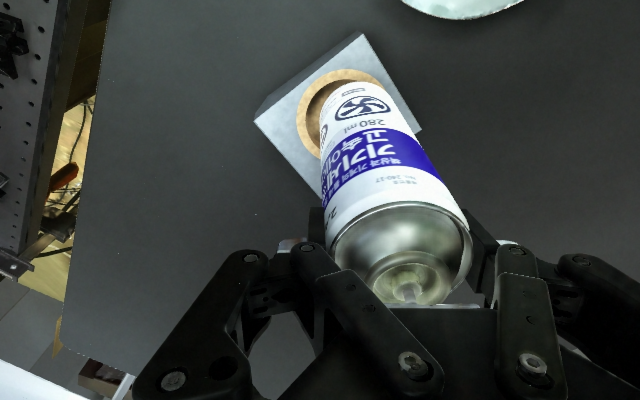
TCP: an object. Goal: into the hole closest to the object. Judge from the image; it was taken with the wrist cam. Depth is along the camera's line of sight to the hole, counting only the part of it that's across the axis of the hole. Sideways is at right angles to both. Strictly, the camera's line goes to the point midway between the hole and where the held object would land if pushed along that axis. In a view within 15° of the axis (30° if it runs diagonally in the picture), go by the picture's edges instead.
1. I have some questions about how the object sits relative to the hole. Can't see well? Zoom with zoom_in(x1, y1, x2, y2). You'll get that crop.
zoom_in(280, 50, 620, 390)
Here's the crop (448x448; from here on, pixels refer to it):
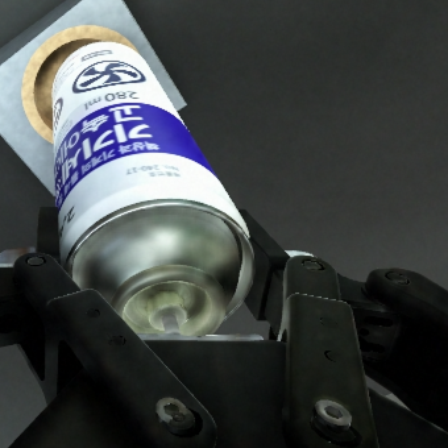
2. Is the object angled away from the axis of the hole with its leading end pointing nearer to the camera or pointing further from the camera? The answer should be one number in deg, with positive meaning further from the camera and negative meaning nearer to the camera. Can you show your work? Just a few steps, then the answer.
Leading end at (101, 90)
50 mm back along its center line: (111, 124)
If it were straight, that would be at (118, 118)
The difference has a component of 1.6 px further from the camera
At about 1.8 px/mm, that's 1.6 / 1.8 = 0.9 mm
Its tail end leans asin(0.9 / 50) = 1° that way, so its leading end points nearer to the camera
=> -1
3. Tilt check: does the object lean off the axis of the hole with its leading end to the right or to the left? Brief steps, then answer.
Leading end at (101, 90)
50 mm back along its center line: (111, 124)
If it were straight, that would be at (118, 118)
The difference has a component of 9.0 px to the left
At about 1.99 px/mm, that's 9.0 / 1.99 = 4.5 mm
Its tail end leans asin(4.5 / 50) = 5° that way, so its leading end points to the right
=> Right
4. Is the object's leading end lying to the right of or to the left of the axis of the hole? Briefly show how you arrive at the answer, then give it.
Leading end at (101, 90), hole at (85, 92)
Gap along the axis ≈ 9.0 mm
Pushed straight in, it lands at (99, 86)
Its miss has a component of 15.1 px to the right
Scale that way ≈ 1.64 px/mm
Offset = 15.1 / 1.64 = 9.2 mm
=> Right
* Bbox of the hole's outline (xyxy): [33, 38, 136, 140]
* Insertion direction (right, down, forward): [-0.08, -0.49, 0.87]
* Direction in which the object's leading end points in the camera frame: [-0.01, -0.54, 0.84]
